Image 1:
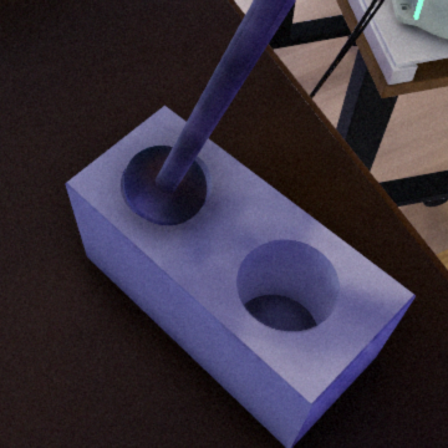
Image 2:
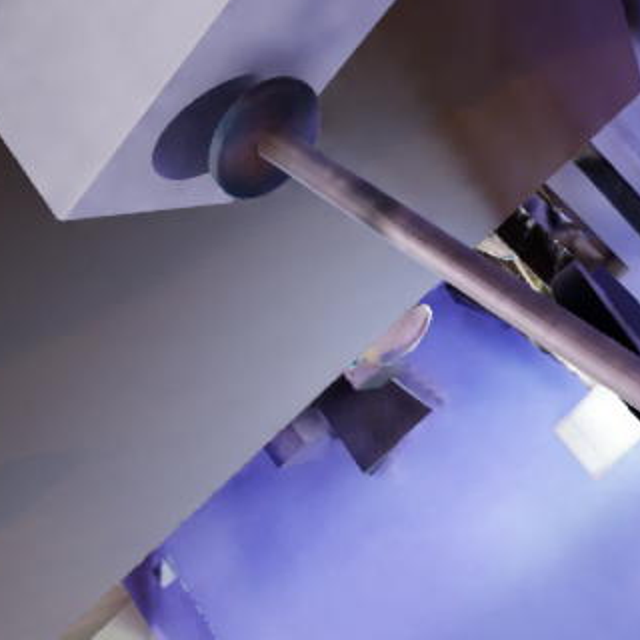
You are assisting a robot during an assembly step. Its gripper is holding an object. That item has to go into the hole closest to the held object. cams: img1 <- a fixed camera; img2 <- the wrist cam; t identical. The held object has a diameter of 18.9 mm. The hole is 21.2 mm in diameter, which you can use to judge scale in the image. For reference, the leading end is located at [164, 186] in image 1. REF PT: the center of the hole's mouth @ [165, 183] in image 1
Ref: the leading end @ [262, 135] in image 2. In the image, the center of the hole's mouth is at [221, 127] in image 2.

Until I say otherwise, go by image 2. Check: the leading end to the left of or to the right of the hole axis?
right

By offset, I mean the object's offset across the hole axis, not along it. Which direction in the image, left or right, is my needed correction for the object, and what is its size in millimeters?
Left, 3.7 mm
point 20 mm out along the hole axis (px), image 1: [161, 128]
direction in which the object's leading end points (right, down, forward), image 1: [-0.20, 0.34, 0.92]
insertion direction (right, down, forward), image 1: [0.08, 0.51, 0.86]

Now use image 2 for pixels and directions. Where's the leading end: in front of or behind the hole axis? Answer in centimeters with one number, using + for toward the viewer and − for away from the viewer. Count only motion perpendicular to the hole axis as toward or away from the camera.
-0.10

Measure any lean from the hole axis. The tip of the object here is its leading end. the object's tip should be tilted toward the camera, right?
yes

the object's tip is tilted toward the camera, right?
no
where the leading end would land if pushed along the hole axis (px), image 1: [165, 197]
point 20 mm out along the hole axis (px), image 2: [303, 229]
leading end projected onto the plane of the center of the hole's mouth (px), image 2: [245, 113]
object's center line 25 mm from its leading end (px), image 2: [389, 218]
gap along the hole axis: 0.44 cm
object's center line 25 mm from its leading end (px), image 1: [195, 134]

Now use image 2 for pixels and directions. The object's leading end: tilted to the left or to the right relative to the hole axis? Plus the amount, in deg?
13.3° left

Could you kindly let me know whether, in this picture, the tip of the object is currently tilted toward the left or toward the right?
The tip is tilted toward the left.
